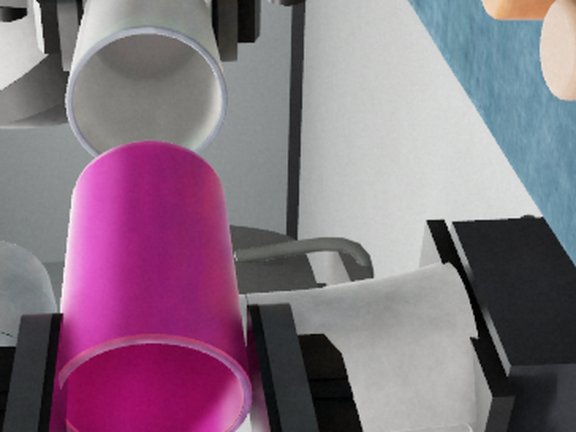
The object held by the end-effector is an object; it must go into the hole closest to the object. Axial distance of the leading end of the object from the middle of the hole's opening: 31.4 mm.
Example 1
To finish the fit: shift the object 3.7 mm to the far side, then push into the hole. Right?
No. That move goes the wrong way. Tilt the object's back end 11° to the near side, pivoting on its leading end. Move the object 3.7 mm to the near side. Then push it straight in.

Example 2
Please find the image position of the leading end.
(148,189)

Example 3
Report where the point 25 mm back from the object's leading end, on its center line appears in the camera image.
(151,281)

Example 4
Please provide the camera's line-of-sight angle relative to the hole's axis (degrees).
26°

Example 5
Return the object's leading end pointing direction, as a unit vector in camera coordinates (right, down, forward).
[0.00, -0.68, 0.73]

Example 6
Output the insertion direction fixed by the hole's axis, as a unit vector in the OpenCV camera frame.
[0.01, -0.52, 0.85]

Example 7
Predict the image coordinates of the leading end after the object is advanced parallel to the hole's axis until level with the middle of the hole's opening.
(145,118)

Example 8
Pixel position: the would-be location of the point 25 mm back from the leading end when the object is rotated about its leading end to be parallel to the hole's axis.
(151,260)

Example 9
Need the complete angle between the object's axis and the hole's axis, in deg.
11°
